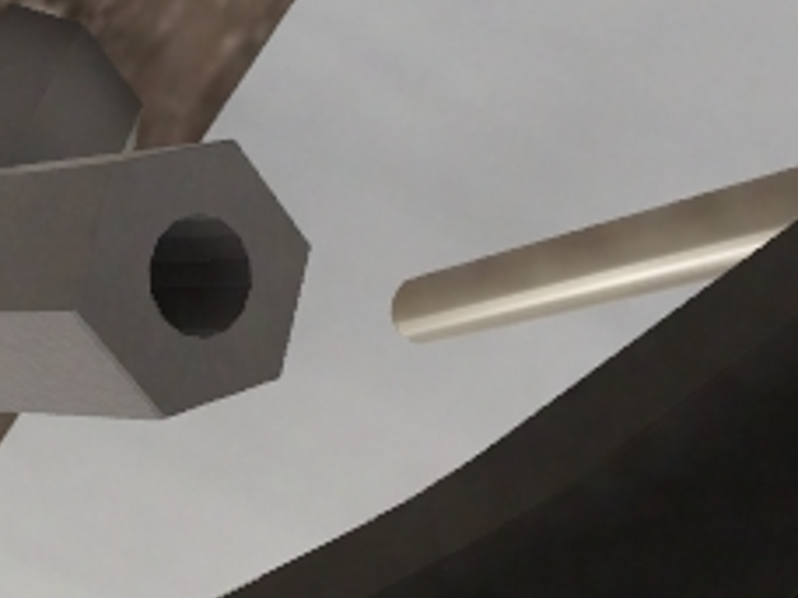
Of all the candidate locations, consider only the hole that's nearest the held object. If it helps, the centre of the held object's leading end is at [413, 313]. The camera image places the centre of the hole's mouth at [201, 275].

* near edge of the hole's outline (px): [148, 276]
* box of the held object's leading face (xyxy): [383, 279, 441, 346]
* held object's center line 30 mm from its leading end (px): [728, 231]
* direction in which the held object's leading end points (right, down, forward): [-0.64, 0.18, 0.75]
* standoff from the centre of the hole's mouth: 26.6 mm
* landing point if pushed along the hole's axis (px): [173, 315]
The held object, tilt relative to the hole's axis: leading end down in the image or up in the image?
down
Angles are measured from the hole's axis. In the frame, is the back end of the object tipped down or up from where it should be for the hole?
up
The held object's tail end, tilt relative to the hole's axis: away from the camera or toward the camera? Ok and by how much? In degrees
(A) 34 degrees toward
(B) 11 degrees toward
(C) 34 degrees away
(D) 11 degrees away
B
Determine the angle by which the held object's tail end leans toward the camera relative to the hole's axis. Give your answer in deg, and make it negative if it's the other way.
11
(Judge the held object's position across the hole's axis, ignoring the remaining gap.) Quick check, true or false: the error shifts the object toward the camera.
True
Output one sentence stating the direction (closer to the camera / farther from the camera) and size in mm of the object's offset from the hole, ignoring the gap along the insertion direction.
The object is 2.7 mm closer to the camera.
